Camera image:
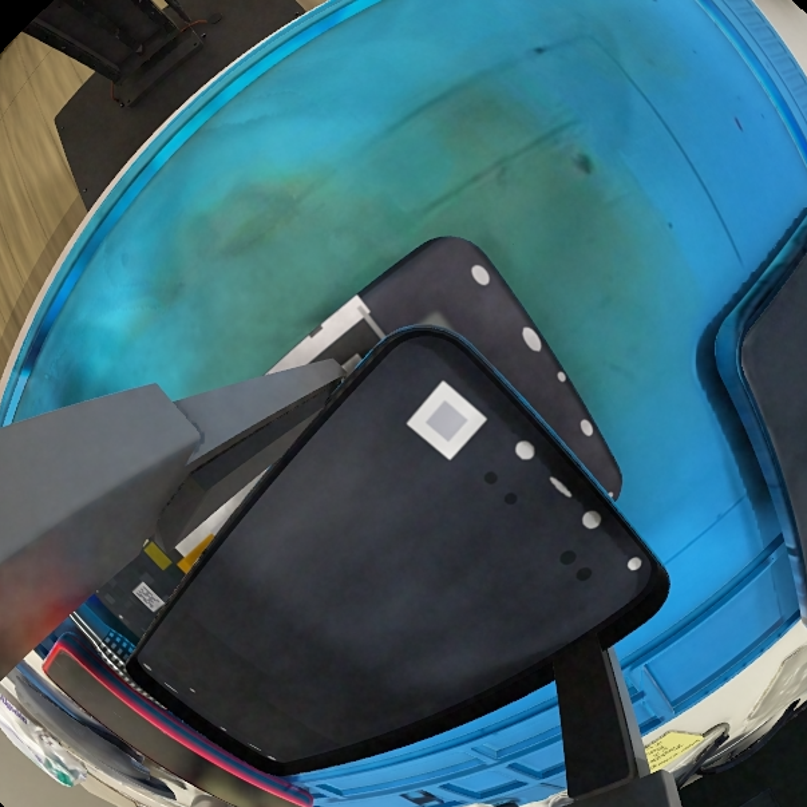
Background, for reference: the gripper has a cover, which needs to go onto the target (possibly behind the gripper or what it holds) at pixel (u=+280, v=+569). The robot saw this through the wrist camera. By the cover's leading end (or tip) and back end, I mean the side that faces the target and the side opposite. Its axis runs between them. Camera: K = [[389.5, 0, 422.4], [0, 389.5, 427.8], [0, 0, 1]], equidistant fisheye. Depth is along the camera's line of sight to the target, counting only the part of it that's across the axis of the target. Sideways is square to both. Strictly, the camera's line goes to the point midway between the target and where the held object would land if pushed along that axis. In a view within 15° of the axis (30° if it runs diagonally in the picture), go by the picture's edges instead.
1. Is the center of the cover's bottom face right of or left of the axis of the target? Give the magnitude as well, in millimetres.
14 mm right
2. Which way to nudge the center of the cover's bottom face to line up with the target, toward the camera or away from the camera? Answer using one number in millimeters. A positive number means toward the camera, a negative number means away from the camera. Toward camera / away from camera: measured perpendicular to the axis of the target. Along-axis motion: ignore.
19
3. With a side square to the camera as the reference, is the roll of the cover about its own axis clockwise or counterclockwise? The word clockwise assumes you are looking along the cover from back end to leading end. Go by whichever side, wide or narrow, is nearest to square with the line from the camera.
Clockwise
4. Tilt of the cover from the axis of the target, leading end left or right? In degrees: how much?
7 degrees right
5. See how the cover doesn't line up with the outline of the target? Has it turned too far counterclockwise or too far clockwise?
counterclockwise
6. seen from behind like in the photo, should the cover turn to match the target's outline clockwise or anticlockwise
clockwise
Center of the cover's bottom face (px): (310,656)
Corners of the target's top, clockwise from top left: (80,580), (458,215), (635,494), (226,707)
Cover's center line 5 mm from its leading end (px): (304,670)
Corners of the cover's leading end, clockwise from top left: (427,320), (655,570), (278,759), (138,658)
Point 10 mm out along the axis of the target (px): (269,595)
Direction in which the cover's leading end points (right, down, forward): [0.09, -0.28, 0.96]
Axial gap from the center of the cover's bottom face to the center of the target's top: 9 mm
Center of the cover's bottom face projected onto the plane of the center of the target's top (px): (316,631)
